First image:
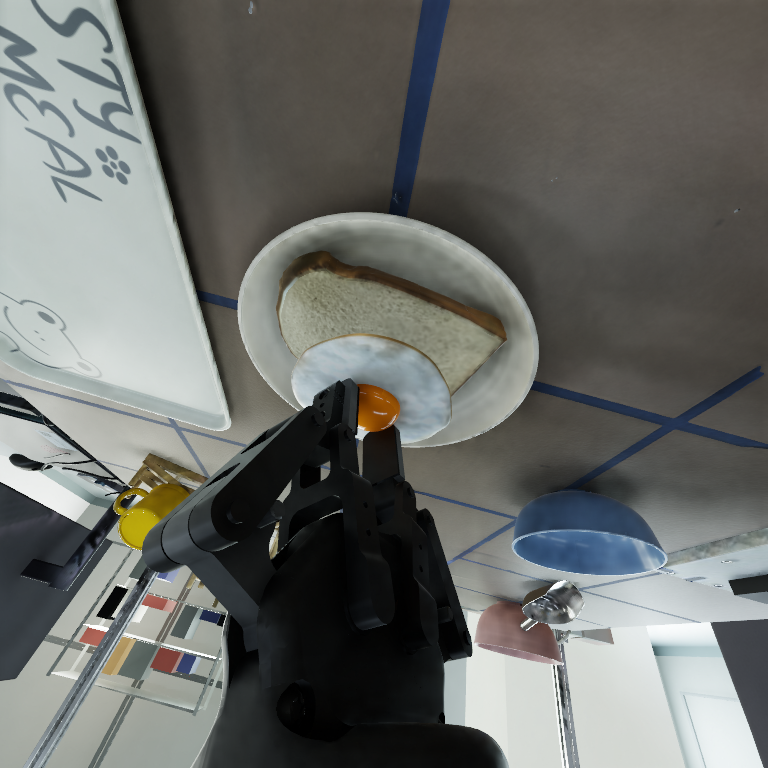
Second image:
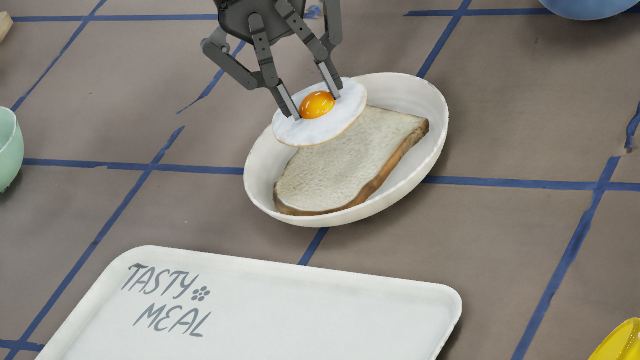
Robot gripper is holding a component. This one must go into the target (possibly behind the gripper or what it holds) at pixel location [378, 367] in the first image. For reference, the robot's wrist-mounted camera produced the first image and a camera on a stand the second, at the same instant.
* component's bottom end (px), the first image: [372, 395]
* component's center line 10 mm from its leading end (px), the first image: [368, 409]
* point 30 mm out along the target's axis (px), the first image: [368, 401]
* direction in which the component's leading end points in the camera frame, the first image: [0.19, -0.72, 0.67]
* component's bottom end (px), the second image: [321, 114]
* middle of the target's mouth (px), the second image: [343, 143]
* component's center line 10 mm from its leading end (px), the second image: [317, 105]
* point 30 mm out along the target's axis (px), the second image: [332, 118]
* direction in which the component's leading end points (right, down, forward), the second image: [0.37, 0.74, 0.56]
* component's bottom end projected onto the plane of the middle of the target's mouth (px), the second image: [334, 142]
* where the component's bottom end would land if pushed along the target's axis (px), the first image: [383, 357]
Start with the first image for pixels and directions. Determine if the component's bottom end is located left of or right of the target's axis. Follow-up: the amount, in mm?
0.9 mm right
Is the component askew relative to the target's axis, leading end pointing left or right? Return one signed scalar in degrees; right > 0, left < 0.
0
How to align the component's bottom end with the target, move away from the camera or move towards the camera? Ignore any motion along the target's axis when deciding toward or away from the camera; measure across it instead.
away
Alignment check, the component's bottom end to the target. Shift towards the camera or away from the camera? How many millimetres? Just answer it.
10.8 mm away
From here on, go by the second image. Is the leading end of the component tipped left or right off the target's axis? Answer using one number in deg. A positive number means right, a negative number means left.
1
